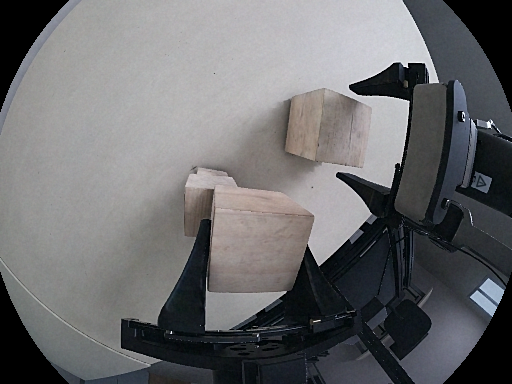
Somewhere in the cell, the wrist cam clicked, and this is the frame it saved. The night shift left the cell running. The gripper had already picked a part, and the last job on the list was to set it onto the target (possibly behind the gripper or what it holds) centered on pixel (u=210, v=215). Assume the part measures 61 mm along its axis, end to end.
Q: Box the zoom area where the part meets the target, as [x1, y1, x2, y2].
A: [180, 150, 370, 340]
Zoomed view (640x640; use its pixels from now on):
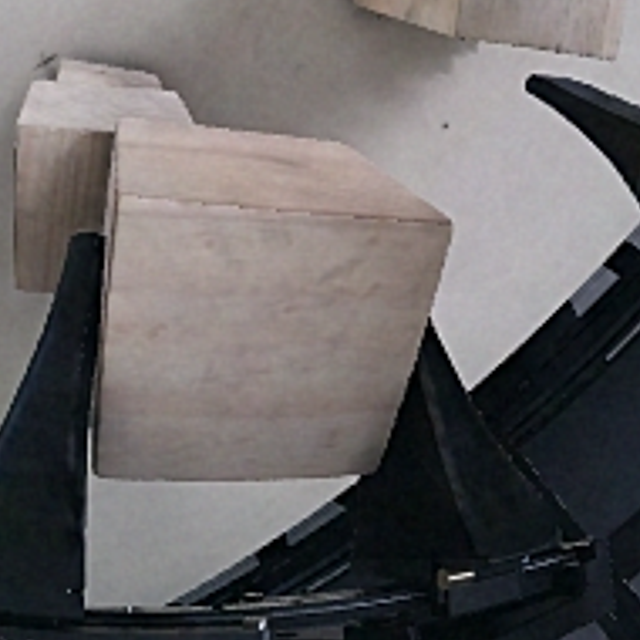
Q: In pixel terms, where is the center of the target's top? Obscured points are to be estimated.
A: (103, 219)
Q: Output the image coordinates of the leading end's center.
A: (216, 238)
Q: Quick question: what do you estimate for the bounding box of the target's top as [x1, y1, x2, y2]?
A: [13, 124, 204, 299]
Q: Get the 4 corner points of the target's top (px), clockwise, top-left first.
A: (15, 124), (204, 138), (182, 299), (13, 293)
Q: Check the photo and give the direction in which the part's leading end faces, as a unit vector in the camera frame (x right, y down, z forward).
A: [-0.21, -0.24, 0.95]
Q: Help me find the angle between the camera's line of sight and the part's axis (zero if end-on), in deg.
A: 24
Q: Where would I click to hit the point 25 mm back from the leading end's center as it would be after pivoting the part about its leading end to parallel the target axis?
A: (238, 288)
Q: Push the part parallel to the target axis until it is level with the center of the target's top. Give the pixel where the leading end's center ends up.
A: (211, 227)
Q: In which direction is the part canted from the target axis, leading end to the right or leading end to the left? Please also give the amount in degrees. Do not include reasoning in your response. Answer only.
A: 2 degrees right
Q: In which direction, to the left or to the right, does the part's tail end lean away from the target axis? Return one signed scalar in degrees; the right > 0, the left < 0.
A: -2
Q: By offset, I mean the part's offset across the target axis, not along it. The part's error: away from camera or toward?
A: Away from the camera.
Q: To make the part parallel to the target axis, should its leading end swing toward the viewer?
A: yes
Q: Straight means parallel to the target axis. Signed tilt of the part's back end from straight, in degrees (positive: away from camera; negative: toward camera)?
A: -6°
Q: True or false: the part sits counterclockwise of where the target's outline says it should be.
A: False.
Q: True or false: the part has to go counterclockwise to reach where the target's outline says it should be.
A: True.
